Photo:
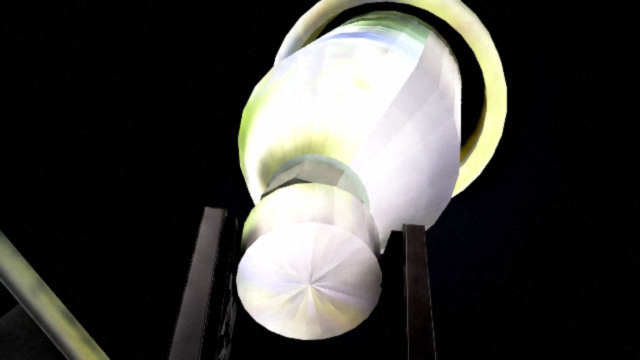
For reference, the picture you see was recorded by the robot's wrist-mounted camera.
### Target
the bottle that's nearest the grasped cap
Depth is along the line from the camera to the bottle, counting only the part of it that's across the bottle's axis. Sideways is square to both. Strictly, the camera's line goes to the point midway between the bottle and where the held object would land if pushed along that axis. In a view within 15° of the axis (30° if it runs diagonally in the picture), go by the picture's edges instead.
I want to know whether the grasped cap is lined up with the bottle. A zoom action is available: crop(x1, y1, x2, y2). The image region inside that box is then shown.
crop(210, 110, 460, 360)
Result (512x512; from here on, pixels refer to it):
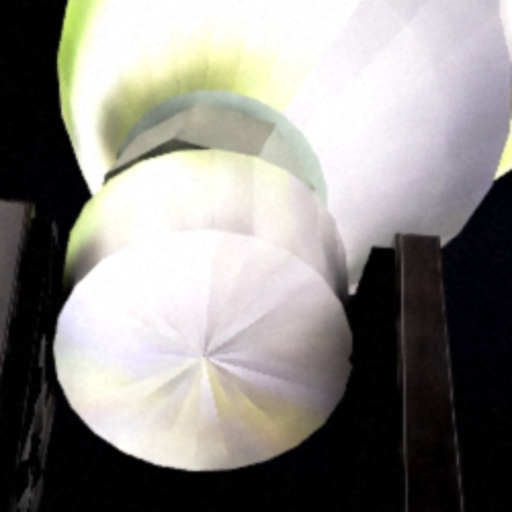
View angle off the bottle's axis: 28 degrees
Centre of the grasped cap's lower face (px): (206, 260)
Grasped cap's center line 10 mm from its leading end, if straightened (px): (183, 303)
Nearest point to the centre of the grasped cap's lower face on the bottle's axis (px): (179, 261)

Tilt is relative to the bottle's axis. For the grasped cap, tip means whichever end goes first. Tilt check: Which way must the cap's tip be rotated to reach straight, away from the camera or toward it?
The tip must be rotated 2° away from the camera.
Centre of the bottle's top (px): (190, 241)

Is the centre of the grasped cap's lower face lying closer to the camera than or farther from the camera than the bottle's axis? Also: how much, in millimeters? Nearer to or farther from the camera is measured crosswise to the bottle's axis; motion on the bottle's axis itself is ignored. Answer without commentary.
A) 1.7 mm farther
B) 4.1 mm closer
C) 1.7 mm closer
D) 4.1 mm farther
C
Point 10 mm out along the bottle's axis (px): (167, 281)
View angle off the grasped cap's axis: 33 degrees
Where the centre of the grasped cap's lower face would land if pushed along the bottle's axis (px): (216, 240)
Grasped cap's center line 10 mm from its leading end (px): (204, 316)
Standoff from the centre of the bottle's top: 5.2 mm
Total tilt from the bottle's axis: 14 degrees
